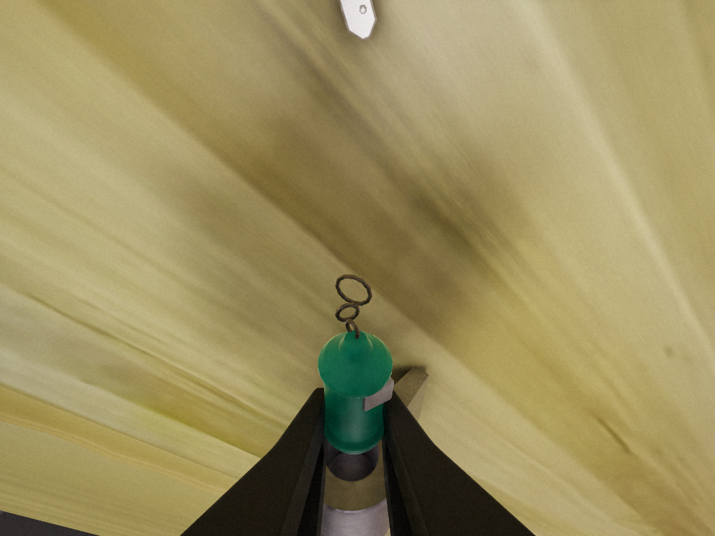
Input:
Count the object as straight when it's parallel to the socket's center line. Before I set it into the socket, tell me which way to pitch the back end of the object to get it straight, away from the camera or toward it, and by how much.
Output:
Away from the camera by 6°
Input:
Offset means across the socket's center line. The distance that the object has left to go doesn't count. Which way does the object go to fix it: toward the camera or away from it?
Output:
Away from the camera, 8.9 mm.
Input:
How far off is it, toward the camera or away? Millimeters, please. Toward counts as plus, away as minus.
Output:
+8.9 mm
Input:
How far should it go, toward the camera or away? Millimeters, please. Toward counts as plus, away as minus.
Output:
-8.9 mm
